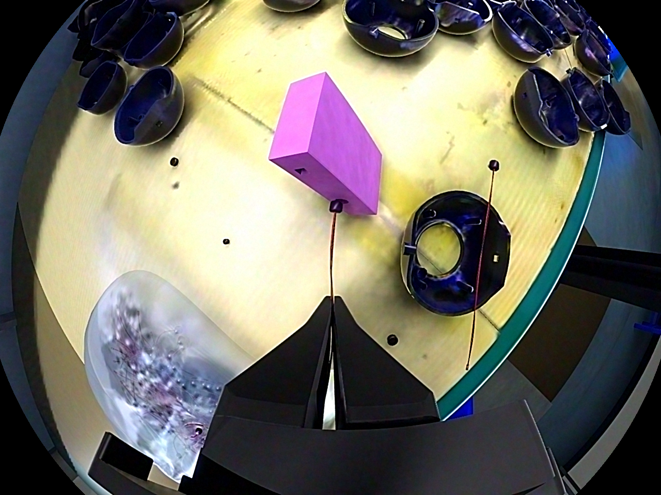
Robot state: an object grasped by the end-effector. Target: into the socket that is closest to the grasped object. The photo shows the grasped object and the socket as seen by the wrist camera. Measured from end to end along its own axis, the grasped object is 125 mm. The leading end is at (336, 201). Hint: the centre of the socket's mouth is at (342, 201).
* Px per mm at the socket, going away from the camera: 0.6
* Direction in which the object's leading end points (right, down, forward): [0.08, -0.99, 0.13]
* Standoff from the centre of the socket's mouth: 2 mm
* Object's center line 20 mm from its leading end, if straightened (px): (330, 243)
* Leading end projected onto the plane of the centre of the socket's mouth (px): (336, 198)
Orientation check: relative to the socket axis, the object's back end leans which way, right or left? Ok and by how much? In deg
3.4° right
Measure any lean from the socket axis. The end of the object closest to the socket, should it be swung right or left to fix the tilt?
It should be swung right.
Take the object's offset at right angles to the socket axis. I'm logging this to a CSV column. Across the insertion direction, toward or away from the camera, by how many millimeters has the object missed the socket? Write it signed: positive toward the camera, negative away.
3
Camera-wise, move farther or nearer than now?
Farther
